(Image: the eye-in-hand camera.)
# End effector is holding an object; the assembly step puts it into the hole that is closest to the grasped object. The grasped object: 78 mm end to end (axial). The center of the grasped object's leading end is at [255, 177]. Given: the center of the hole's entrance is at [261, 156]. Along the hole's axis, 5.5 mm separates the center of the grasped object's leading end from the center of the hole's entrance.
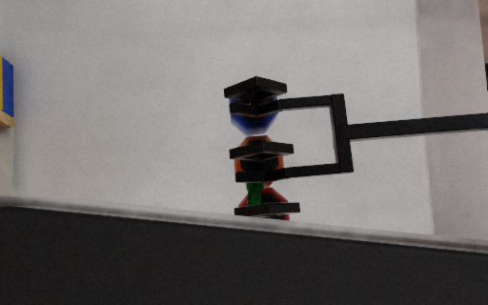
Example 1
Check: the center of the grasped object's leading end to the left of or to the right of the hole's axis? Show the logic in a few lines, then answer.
Leading end at [255, 177], hole at [261, 156]
Gap along the axis ≈ 5.5 mm
Pushed straight in, it lands at [254, 159]
Its miss has a component of 8.2 px to the left
Scale that way ≈ 3.35 px/mm
Offset = 8.2 / 3.35 = 2.4 mm
So: Left

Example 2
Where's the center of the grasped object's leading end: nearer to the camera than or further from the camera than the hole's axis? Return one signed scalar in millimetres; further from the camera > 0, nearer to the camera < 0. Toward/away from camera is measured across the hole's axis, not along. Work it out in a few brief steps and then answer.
Leading end at [255, 177], hole at [261, 156]
Gap along the axis ≈ 5.5 mm
Pushed straight in, it lands at [254, 159]
Its miss has a component of 2.3 px further from the camera
Scale that way ≈ 0.51 px/mm
Offset = 2.3 / 0.51 = 4.5 mm
So: 4.5

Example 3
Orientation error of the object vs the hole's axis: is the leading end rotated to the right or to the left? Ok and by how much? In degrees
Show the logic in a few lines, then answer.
Leading end at [255, 177]
10 mm back along its center line: [253, 210]
If it were straight, that would be at [258, 210]
The difference has a component of 5.4 px to the left
At about 3.34 px/mm, that's 5.4 / 3.34 = 1.6 mm
Its back end leans asin(1.6 / 10) = 9° that way, so its leading end points to the right
So: 9 degrees right

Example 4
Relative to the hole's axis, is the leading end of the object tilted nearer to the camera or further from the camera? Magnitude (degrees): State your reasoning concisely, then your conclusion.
If it were straight, the object would be seen about 83° from end-on
It's seen about 93° from end-on
Its back end leans 93 - 83 = 10° further from the camera, so its leading end points nearer to the camera
So: 10 degrees nearer
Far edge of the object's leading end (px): [255, 176]
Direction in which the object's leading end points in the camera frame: [0.07, -1.00, 0.00]
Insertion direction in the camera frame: [-0.09, -0.98, 0.17]
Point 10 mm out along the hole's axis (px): [265, 190]
